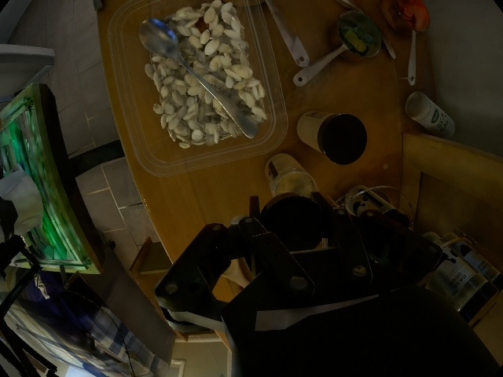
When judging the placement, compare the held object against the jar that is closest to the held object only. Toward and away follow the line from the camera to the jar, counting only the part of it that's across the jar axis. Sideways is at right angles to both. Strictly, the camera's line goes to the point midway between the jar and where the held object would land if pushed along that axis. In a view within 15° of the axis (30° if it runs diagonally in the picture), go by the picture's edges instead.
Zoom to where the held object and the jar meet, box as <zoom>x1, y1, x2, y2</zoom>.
<zoom>200, 140, 350, 290</zoom>
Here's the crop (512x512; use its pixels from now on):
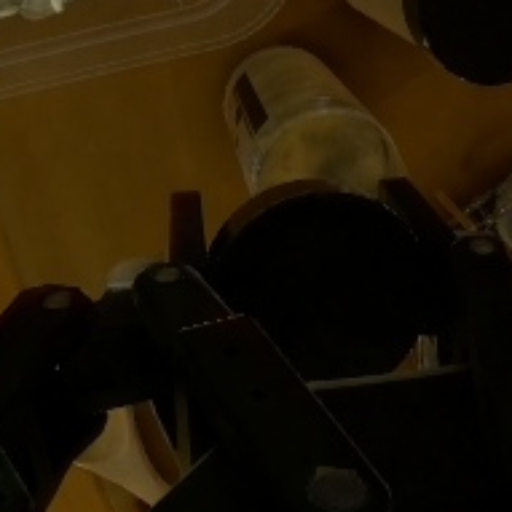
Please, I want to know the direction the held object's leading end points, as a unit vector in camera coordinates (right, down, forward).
[-0.05, -0.19, 0.98]
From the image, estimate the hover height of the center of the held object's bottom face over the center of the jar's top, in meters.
0.0397
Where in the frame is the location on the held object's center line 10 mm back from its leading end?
(319, 302)
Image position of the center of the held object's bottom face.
(308, 284)
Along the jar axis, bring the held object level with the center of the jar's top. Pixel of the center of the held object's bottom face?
(275, 202)
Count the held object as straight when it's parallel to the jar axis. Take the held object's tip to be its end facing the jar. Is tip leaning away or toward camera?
away
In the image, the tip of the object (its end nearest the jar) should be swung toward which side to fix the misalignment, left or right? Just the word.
right
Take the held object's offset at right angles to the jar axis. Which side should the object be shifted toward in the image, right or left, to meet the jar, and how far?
Right, 14.8 mm
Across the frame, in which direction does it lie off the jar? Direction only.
left
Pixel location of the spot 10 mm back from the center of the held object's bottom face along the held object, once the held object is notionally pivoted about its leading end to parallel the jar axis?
(319, 310)
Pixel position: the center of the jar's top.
(338, 201)
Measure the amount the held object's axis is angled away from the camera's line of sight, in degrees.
24
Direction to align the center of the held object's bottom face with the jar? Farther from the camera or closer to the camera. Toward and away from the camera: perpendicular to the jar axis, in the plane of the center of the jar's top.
farther
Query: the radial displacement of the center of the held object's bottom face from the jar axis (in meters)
0.0168
